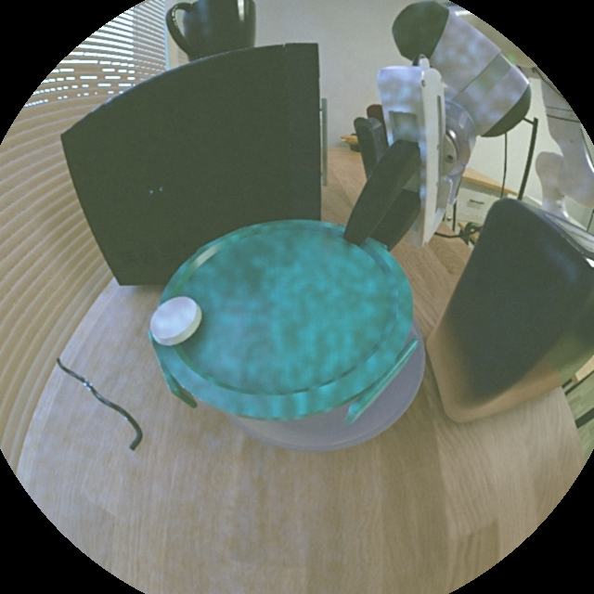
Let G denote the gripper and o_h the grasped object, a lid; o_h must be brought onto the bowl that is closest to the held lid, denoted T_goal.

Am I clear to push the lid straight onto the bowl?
No. Swing the lid's rear end 2.5 degrees farther from the camera, pivoting on its bottom. Shift the lid 17.8 mm right and 12.1 mm closer to the camera. Then slide it straight on.

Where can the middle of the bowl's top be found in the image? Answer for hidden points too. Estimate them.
[313, 332]

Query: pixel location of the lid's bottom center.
[282, 309]

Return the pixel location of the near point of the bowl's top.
[326, 451]

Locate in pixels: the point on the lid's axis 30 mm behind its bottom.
[276, 271]

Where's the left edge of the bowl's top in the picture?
[203, 336]

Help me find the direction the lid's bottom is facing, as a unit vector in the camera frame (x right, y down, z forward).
[0.07, 0.70, 0.71]

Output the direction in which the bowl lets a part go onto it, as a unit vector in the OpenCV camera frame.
[0.04, 0.73, 0.68]

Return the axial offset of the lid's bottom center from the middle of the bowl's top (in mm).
8.1 mm

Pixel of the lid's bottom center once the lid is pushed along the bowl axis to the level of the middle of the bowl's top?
[283, 318]
